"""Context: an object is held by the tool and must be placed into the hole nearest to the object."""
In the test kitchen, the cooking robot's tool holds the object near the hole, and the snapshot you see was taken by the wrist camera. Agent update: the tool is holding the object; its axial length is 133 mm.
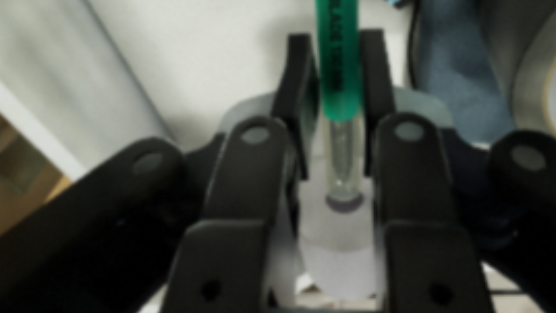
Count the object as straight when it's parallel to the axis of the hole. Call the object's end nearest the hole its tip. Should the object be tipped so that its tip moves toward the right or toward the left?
Its tip should move toward the right.
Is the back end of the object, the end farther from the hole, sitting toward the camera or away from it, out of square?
Away from it
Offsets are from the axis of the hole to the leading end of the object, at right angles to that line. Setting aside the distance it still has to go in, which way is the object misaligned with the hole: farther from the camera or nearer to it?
Nearer
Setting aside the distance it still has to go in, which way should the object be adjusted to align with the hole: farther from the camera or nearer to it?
Farther
